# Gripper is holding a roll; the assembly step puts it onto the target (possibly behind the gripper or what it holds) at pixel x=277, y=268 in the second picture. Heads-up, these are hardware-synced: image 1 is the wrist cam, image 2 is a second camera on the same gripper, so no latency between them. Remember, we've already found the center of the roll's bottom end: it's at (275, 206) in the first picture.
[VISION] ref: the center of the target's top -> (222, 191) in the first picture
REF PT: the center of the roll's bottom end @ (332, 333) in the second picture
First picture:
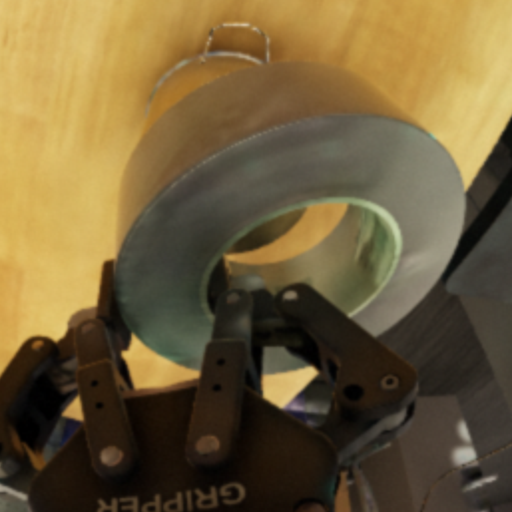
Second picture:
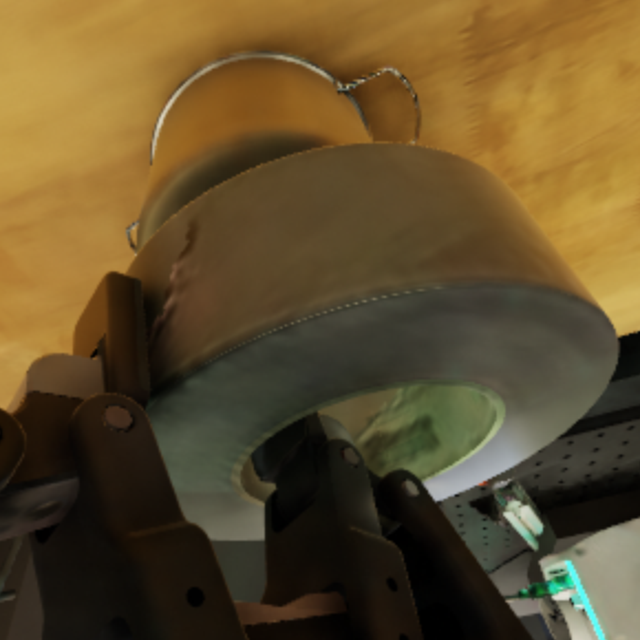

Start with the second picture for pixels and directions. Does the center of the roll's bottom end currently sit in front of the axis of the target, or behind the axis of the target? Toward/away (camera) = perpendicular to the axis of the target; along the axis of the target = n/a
behind
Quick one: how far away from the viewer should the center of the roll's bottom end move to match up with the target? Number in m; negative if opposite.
-0.019
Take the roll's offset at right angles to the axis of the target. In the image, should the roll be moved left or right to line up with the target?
Left
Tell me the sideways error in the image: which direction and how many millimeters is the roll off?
Right, 15 mm
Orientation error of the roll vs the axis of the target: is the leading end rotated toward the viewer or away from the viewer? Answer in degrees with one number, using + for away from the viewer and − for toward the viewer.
-8
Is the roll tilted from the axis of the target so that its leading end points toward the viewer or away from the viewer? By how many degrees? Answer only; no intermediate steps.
8° toward
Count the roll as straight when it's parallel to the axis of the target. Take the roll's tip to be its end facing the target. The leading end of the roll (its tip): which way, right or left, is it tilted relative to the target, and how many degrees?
Left, 4°
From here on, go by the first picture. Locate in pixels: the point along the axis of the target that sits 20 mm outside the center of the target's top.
(222, 217)
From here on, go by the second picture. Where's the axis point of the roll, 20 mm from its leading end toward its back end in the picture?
(347, 381)
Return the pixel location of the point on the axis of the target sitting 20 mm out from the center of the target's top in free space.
(281, 307)
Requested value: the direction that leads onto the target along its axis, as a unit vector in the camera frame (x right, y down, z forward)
[-0.13, -0.72, 0.68]
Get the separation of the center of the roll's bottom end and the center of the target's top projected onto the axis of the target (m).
0.016
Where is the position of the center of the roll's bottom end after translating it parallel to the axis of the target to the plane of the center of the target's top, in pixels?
(325, 302)
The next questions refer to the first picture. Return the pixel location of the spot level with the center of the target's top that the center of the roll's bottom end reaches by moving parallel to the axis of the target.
(271, 185)
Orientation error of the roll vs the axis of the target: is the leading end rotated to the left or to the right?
left
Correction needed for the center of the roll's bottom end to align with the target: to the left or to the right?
left
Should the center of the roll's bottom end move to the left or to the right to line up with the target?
left
